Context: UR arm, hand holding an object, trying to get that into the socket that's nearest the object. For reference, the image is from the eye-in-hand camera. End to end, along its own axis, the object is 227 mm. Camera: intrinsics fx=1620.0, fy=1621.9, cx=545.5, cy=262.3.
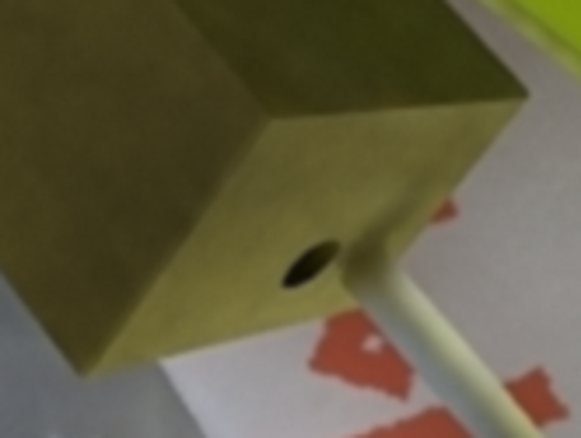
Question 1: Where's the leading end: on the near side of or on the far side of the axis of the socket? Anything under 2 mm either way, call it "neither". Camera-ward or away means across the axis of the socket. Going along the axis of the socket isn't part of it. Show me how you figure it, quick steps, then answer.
Leading end at x=358, y=261, socket at x=310, y=264
Gap along the axis ≈ 1.4 mm
Pushed straight in, it lands at x=351, y=252
Its miss has a component of 16.1 px to the far side
Scale that way ≈ 3.24 px/mm
Offset = 16.1 / 3.24 = 5.0 mm
Answer: Far side
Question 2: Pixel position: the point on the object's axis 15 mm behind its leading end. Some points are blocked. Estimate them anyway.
x=445, y=363
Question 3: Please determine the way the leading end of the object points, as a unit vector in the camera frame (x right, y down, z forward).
[-0.64, -0.72, 0.25]
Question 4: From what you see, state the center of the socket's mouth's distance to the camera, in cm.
17.2 cm
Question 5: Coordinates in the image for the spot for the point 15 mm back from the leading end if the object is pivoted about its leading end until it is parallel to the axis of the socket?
x=445, y=364
